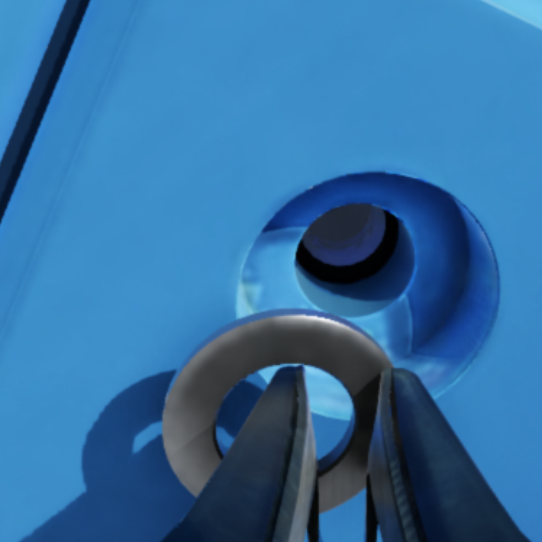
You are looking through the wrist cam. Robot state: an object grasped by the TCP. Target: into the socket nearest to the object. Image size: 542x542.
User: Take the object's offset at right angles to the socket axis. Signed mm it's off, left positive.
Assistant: 15.1 mm
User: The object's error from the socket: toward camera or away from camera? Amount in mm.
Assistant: Away from camera, 2.7 mm.
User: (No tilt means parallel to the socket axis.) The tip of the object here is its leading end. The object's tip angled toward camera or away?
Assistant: toward
